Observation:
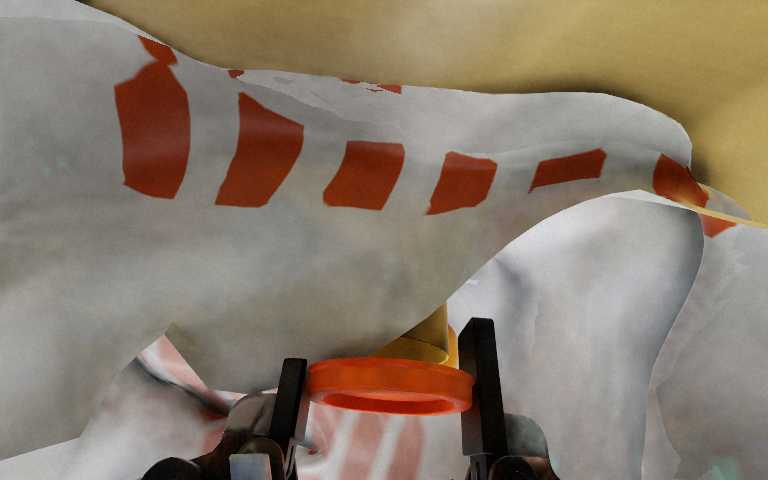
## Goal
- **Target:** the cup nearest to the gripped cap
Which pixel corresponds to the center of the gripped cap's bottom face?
[389, 377]

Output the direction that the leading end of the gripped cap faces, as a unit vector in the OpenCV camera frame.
[0.04, -0.85, 0.53]

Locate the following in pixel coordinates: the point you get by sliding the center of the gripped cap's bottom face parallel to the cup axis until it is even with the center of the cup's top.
[393, 339]

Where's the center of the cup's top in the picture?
[387, 352]

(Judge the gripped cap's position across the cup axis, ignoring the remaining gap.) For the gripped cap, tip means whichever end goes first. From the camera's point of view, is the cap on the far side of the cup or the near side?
The near side

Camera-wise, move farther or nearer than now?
Farther

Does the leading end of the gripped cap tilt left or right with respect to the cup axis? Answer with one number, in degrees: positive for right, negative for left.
-4

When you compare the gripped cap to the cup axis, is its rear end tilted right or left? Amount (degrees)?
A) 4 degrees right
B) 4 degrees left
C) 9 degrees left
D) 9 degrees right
A

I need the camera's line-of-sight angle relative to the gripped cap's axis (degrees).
79 degrees

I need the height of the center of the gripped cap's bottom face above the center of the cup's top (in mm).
12 mm

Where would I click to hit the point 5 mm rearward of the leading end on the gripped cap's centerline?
[389, 394]

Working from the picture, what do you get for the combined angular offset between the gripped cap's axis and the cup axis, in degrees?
4 degrees
